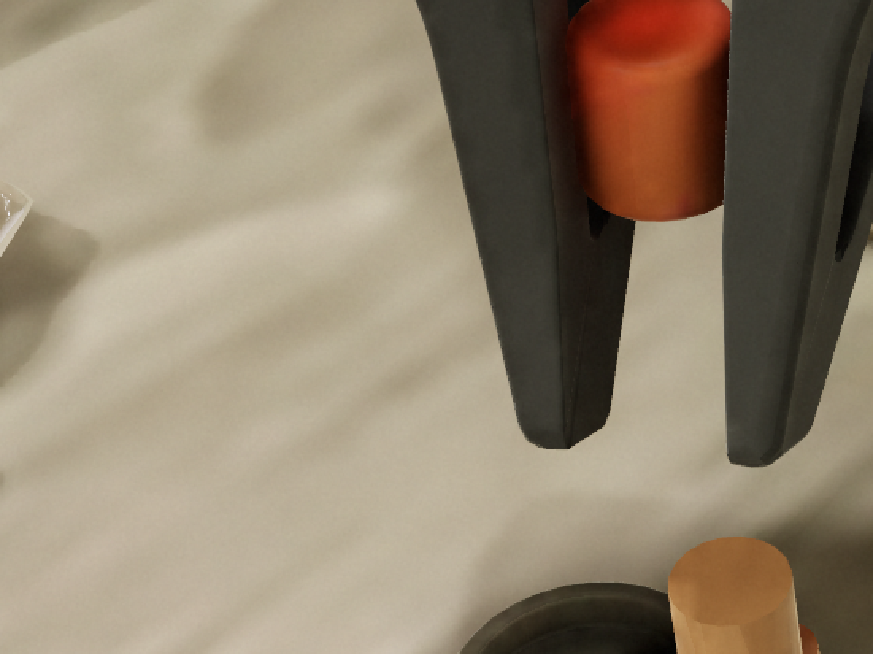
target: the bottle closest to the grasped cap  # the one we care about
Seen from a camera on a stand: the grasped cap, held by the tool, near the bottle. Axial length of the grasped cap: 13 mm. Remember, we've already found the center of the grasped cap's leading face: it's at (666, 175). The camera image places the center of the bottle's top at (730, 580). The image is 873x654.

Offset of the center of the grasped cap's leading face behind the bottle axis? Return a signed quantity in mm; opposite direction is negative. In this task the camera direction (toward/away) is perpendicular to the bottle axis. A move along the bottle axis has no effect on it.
9
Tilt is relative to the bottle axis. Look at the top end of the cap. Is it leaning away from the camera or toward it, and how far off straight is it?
Away from the camera, 4 degrees
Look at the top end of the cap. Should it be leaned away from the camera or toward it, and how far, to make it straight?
Toward the camera, 4 degrees
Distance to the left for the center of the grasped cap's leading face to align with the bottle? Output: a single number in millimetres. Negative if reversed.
0
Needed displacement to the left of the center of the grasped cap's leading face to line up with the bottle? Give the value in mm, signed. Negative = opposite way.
0
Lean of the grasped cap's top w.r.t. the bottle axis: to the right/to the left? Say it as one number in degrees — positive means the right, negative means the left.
1
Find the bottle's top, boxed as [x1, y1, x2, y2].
[667, 536, 791, 626]
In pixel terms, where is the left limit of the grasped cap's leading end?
(578, 186)
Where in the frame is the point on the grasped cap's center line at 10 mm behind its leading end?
(653, 61)
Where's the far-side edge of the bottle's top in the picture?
(723, 536)
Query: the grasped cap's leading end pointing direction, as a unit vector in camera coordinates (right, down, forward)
[0.04, 0.76, 0.65]
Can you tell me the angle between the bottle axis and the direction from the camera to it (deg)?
44°
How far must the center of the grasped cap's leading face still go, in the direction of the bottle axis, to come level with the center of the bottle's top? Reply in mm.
32 mm
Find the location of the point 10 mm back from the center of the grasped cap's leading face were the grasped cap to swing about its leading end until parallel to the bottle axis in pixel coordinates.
(651, 67)
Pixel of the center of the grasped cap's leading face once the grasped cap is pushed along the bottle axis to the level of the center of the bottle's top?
(711, 493)
